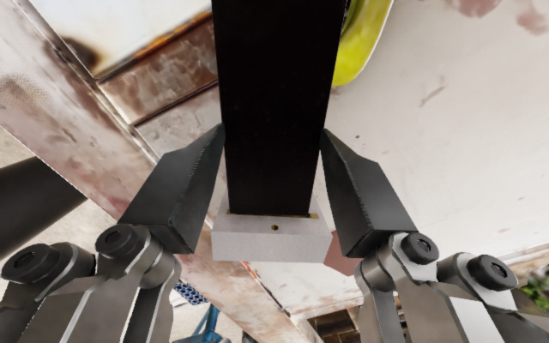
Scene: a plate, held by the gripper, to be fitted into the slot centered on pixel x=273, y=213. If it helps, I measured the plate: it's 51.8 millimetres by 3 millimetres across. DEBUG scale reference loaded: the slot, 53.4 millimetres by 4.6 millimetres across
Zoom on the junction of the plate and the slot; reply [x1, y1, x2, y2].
[120, 0, 420, 300]
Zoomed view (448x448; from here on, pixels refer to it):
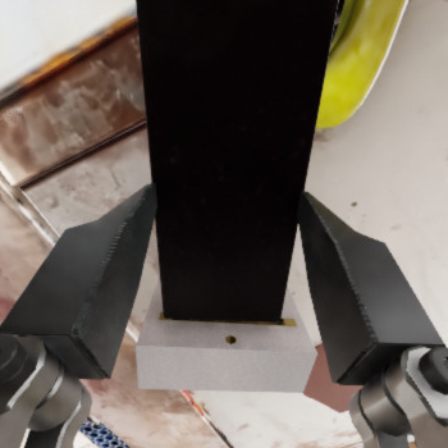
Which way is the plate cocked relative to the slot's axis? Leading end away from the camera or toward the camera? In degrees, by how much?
away, 1 degree
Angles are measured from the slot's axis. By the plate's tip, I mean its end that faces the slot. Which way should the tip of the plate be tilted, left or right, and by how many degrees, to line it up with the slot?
Left, 3 degrees
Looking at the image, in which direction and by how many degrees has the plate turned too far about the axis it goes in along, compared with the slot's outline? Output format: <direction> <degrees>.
clockwise 2
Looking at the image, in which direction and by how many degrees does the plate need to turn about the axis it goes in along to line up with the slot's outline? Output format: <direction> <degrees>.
counterclockwise 2
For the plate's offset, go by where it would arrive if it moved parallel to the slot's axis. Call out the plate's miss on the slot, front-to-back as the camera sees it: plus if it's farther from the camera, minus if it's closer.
-5 mm
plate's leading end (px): (222, 318)
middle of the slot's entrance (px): (229, 319)
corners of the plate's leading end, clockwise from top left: (164, 314), (279, 318), (280, 322), (163, 319)
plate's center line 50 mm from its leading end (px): (227, 211)
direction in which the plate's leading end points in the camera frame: [-0.05, 0.88, 0.47]
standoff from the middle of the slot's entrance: 4 mm
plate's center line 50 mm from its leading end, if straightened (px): (235, 211)
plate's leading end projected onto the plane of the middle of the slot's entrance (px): (221, 325)
